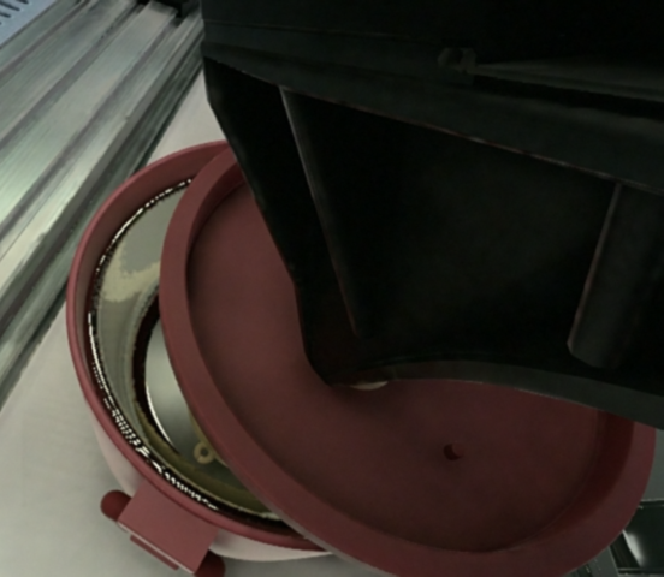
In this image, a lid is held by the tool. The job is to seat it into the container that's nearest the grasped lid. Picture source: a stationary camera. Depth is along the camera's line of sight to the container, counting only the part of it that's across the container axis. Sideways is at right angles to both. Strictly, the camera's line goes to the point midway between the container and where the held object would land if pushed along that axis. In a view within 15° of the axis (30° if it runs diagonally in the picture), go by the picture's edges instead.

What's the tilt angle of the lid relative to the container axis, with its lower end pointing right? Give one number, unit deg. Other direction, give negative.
1
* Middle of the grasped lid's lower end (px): (396, 309)
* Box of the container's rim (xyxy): [75, 141, 509, 540]
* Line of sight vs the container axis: 38°
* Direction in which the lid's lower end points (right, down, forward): [-0.23, 0.54, 0.81]
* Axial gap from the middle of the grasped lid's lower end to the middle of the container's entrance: 3.8 mm
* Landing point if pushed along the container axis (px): (391, 315)
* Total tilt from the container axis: 1°
